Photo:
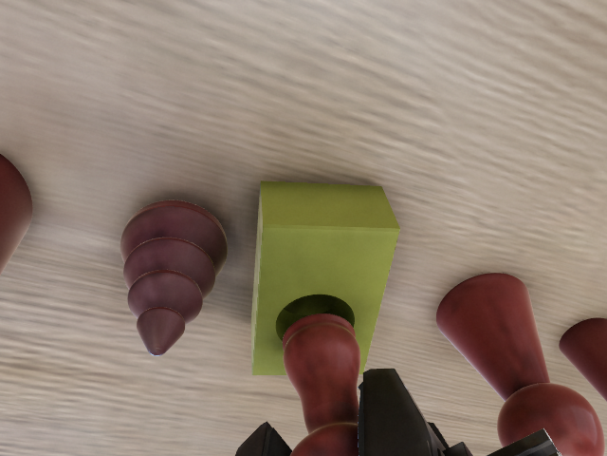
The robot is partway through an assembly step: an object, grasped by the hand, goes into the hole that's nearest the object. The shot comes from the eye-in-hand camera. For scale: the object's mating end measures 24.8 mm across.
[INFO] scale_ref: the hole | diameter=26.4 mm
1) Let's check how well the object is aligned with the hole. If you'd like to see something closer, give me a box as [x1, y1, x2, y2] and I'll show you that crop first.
[210, 176, 490, 456]
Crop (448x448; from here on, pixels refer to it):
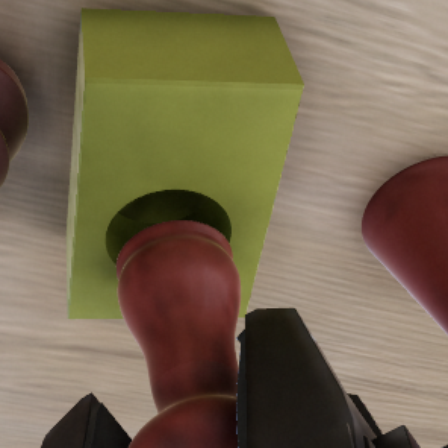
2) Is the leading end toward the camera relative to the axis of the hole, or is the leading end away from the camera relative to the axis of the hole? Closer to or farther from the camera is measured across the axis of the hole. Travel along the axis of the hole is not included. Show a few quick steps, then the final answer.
Leading end at [174, 261], hole at [168, 237]
Gap along the axis ≈ 2.6 mm
Pushed straight in, it lands at [172, 252]
Its miss has a component of 15.5 px away from the camera
Scale that way ≈ 3.37 px/mm
Offset = 15.5 / 3.37 = 4.6 mm
Answer: away
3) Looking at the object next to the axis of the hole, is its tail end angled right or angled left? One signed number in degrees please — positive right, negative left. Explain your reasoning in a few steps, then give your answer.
Leading end at [174, 261]
30 mm back along its center line: [195, 383]
If it were straight, that would be at [194, 386]
The difference has a component of 1.8 px right
At about 5.59 px/mm, that's 1.8 / 5.59 = 0.3 mm
Its tail end leans asin(0.3 / 30) = 1° that way, so its leading end points left
Answer: +1
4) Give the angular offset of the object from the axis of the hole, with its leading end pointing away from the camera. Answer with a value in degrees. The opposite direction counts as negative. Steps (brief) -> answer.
Leading end at [174, 261]
30 mm back along its center line: [195, 383]
If it were straight, that would be at [194, 386]
The difference has a component of 2.4 px toward the camera
At about 3.4 px/mm, that's 2.4 / 3.4 = 0.7 mm
Its tail end leans asin(0.7 / 30) = 1° that way, so its leading end points away from the camera
Answer: +1
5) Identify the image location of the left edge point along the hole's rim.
[106, 247]
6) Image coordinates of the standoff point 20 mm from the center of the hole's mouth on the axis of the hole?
[180, 314]
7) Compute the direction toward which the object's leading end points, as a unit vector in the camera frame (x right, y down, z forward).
[-0.10, -0.55, 0.83]
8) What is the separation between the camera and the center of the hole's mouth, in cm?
17.4 cm
